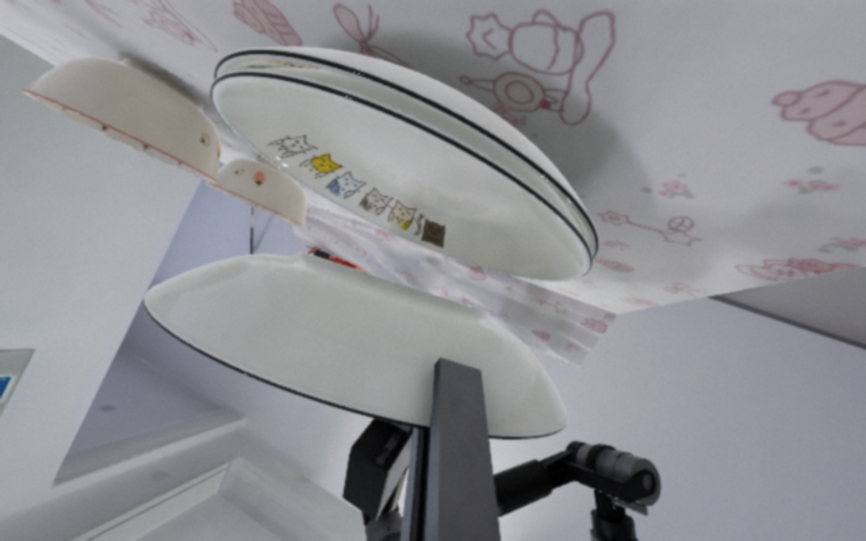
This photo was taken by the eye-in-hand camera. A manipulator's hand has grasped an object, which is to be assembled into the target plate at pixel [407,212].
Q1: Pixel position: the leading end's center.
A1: (396, 282)
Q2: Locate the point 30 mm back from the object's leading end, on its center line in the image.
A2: (380, 333)
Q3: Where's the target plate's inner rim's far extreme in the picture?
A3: (400, 235)
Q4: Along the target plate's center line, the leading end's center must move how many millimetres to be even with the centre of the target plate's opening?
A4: 40 mm
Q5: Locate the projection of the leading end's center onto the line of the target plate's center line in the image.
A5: (379, 275)
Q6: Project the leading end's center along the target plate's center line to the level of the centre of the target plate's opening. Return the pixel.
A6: (424, 218)
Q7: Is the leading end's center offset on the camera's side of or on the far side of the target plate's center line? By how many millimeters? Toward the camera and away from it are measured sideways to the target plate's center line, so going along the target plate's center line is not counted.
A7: Unclear from this view: probably between 12 mm to the camera's side and 3 mm to the far side. I'd look again from closer, or from another side.
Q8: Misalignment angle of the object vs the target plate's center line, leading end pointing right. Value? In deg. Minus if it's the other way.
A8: -5
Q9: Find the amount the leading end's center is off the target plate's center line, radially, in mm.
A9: 11 mm
